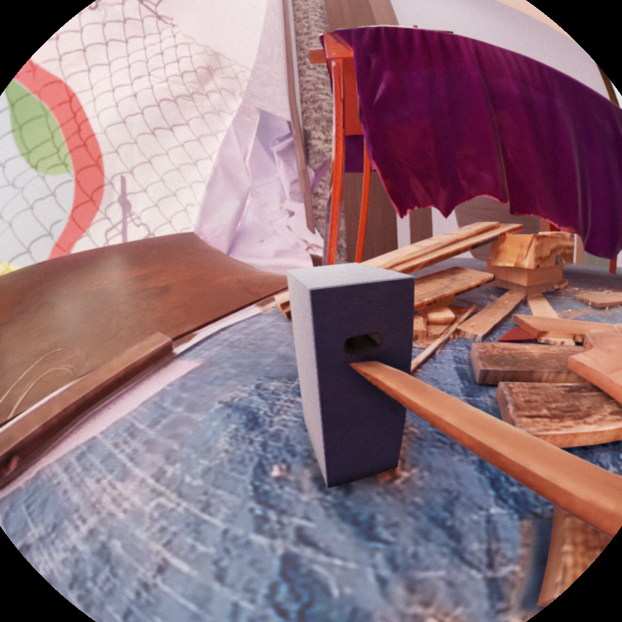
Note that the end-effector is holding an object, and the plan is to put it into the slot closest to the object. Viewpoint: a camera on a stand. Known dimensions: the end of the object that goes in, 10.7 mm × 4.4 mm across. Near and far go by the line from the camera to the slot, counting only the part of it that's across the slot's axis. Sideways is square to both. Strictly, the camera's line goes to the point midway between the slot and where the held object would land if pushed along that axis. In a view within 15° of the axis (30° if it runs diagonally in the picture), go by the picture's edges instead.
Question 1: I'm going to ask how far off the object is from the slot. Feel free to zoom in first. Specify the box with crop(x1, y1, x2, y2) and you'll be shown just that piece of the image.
crop(270, 300, 440, 470)
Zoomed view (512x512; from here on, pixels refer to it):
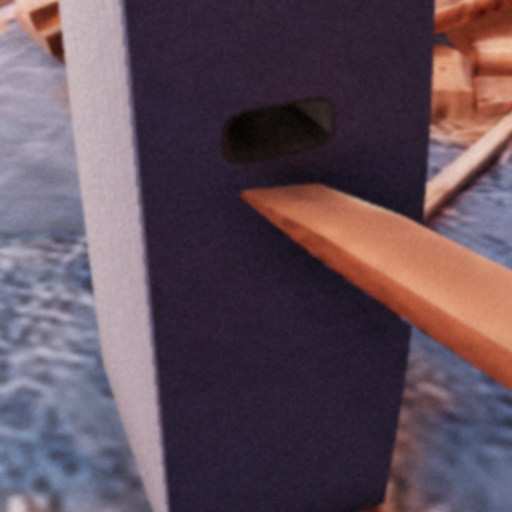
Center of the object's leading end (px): (281, 190)
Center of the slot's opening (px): (280, 130)
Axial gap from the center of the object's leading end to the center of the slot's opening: 2.0 mm
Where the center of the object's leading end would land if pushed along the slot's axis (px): (274, 182)
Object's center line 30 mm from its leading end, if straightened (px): (433, 356)
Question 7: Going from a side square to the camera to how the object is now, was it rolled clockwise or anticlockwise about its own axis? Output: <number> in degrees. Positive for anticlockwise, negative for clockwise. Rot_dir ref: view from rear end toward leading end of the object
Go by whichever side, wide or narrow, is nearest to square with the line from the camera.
30
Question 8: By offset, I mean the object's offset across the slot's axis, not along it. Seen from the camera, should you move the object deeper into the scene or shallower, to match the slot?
Shallower
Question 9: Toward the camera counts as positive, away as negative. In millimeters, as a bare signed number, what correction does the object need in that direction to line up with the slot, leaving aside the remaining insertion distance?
4.2
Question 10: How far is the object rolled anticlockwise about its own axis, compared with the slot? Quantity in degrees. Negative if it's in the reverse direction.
-12
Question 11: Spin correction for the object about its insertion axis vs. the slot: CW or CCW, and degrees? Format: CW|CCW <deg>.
CCW 12
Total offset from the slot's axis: 6.0 mm
